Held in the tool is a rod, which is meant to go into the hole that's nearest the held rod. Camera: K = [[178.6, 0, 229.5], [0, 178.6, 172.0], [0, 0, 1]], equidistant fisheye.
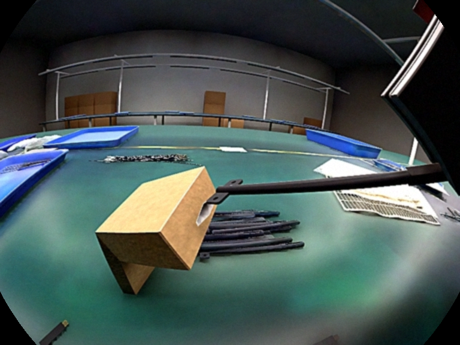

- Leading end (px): (218, 190)
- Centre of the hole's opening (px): (206, 209)
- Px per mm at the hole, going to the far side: 1.1
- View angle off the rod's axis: 46 deg
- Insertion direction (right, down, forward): [-0.92, 0.22, 0.33]
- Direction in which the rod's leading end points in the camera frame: [-0.76, 0.09, 0.64]
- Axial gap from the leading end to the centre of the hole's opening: 0.92 cm
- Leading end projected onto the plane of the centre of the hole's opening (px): (200, 194)
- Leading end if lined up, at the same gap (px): (224, 206)

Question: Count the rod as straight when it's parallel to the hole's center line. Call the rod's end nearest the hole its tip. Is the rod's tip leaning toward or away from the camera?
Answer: It's leaning away from the camera.

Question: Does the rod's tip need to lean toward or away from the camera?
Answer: It needs to lean toward the camera.

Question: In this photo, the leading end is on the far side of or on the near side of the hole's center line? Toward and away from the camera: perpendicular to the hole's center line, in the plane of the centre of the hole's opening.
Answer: Near side

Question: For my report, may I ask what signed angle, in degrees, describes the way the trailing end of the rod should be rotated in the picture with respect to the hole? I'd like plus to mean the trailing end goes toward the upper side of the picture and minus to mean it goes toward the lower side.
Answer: +8°

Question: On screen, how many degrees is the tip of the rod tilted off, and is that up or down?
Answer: 8°, up

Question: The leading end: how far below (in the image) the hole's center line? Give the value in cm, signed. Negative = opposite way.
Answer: -0.71
